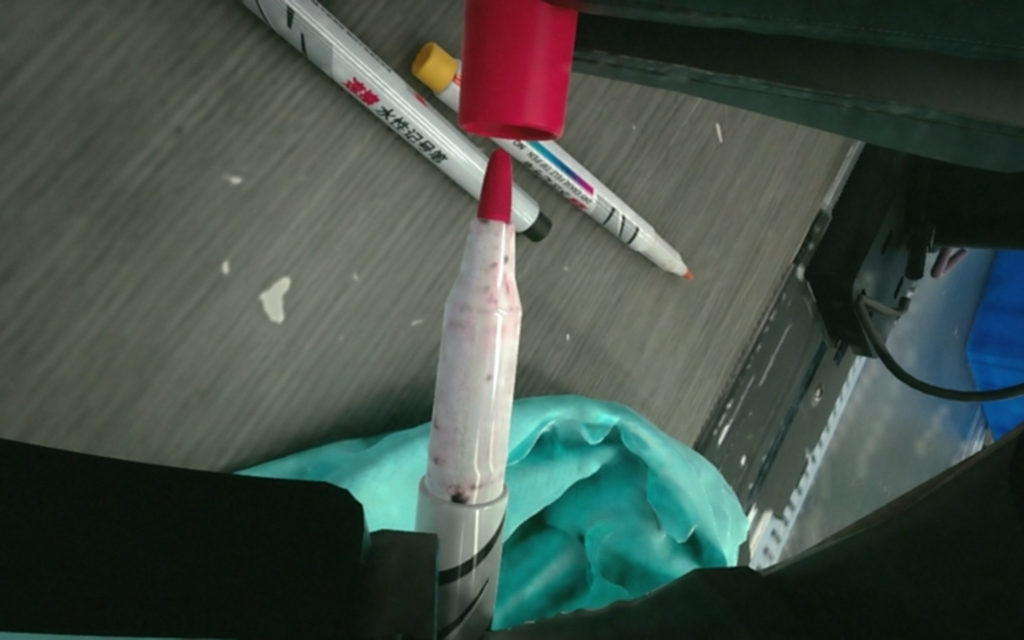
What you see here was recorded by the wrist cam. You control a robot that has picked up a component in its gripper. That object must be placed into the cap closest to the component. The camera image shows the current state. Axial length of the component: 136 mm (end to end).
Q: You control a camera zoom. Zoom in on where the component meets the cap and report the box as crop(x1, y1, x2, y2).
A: crop(290, 0, 740, 450)
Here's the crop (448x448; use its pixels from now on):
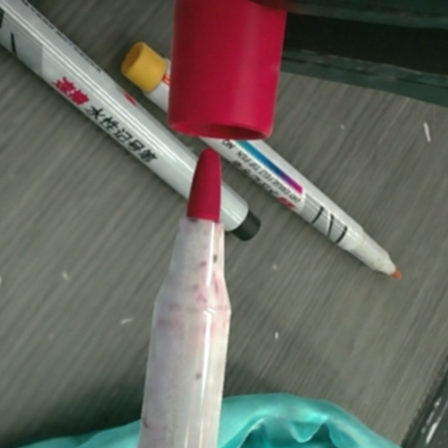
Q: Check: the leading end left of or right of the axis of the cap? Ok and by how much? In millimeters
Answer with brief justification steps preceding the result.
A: Leading end at (210,148), cap at (218,132)
Gap along the axis ≈ 1.9 mm
Pushed straight in, it lands at (212,128)
Its miss has a component of 6.9 px left
Scale that way ≈ 9.88 px/mm
Offset = 6.9 / 9.88 = 0.7 mm
=> left, 0.7 mm
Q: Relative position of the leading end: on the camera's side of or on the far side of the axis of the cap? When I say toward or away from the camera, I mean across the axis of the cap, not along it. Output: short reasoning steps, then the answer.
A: Leading end at (210,148), cap at (218,132)
Gap along the axis ≈ 1.9 mm
Pushed straight in, it lands at (212,128)
Its miss has a component of 3.0 px towards the camera
Scale that way ≈ 1.56 px/mm
Offset = 3.0 / 1.56 = 1.9 mm
=> camera's side
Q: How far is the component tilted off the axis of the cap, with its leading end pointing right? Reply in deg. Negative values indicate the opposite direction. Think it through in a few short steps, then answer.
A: Leading end at (210,148)
20 mm back along its center line: (189,342)
If it were straight, that would be at (193,342)
The difference has a component of 4.0 px left
At about 9.41 px/mm, that's 4.0 / 9.41 = 0.4 mm
Its rear end leans asin(0.4 / 20) = 1° that way, so its leading end points right
=> 1
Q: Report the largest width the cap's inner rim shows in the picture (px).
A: 88 px
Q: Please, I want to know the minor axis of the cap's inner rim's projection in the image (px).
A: 14 px
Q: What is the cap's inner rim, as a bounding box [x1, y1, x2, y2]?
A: [174, 123, 262, 139]
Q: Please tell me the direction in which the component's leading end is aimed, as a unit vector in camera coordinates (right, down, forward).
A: [0.12, -0.98, -0.17]
